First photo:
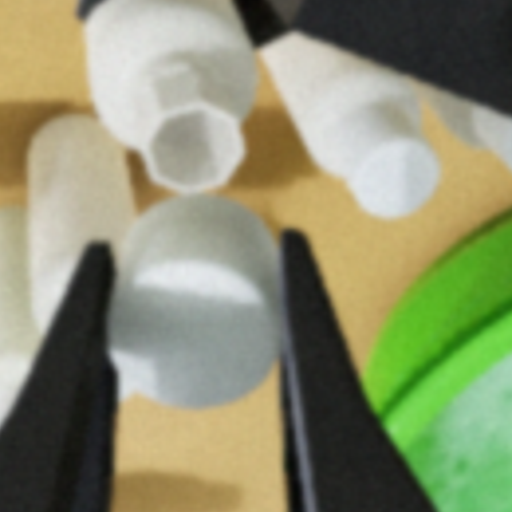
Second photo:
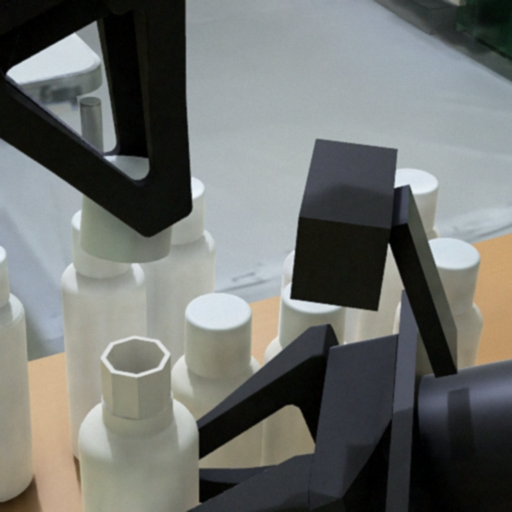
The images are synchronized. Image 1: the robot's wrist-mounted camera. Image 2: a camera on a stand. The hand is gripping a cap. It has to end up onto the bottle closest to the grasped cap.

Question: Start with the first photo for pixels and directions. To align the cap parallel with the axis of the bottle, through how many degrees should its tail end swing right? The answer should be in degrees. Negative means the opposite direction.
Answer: 8
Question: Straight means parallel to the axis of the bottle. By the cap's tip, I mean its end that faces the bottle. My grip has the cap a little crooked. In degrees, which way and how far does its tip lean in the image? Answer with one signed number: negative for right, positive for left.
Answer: -8°
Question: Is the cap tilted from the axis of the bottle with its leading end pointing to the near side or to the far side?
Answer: Far side
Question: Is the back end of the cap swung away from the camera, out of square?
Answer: No
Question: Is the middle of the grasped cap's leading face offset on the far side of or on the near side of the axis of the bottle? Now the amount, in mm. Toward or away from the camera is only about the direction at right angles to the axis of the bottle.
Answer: Far side, 0.5 mm
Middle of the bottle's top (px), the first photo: [193, 149]
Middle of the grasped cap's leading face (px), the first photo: [199, 264]
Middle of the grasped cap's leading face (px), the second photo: [124, 247]
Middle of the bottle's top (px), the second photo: [135, 356]
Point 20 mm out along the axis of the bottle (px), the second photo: [133, 298]
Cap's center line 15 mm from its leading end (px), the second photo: [129, 195]
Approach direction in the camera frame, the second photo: [-0.03, 0.85, 0.53]
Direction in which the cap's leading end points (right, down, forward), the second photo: [-0.11, 0.93, 0.34]
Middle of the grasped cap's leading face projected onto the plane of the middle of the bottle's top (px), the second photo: [128, 348]
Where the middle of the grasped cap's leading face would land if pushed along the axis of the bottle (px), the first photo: [173, 157]
